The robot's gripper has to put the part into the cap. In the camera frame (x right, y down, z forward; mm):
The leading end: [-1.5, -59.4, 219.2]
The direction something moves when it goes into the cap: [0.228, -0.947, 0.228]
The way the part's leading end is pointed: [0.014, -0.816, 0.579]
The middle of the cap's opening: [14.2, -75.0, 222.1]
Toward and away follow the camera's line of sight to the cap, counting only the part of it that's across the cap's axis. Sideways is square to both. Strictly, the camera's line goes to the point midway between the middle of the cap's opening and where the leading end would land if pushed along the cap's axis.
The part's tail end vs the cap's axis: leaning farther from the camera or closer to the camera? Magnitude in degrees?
closer, 23°
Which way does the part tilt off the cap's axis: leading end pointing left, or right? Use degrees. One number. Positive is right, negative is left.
-9
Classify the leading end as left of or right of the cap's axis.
left
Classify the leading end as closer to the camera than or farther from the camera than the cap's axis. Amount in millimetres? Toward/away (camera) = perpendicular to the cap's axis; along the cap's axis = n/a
farther, 2.0 mm
